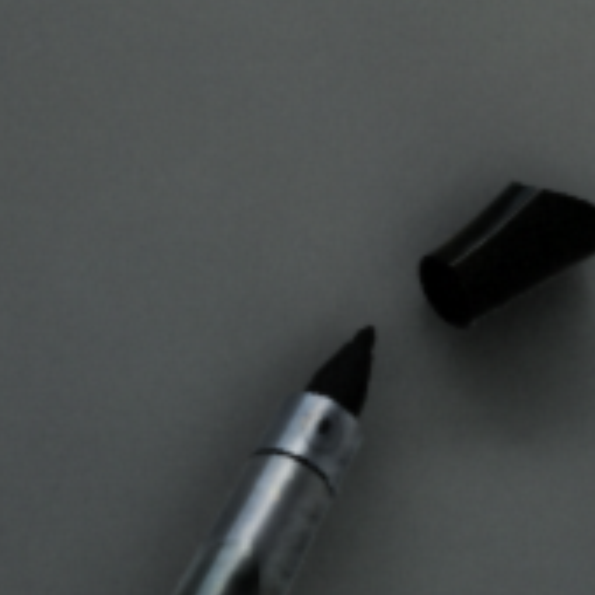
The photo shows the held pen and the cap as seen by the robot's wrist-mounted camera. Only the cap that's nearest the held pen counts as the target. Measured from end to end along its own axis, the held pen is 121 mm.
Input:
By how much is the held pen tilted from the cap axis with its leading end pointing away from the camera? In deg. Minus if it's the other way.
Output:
17
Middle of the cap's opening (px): (445, 291)
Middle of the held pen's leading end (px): (371, 327)
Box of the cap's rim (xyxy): [422, 259, 469, 323]
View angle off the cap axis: 61°

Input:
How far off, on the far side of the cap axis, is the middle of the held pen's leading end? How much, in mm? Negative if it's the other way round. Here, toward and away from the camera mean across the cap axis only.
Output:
0.8

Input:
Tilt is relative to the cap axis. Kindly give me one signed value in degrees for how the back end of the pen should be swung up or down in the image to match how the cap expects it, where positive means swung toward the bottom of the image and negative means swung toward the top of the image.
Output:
-24°

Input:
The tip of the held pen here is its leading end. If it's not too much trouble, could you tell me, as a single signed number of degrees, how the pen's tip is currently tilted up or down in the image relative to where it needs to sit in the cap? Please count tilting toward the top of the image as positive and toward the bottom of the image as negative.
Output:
+24°
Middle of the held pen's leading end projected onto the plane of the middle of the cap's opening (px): (439, 286)
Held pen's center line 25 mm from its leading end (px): (317, 429)
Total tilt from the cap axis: 29°
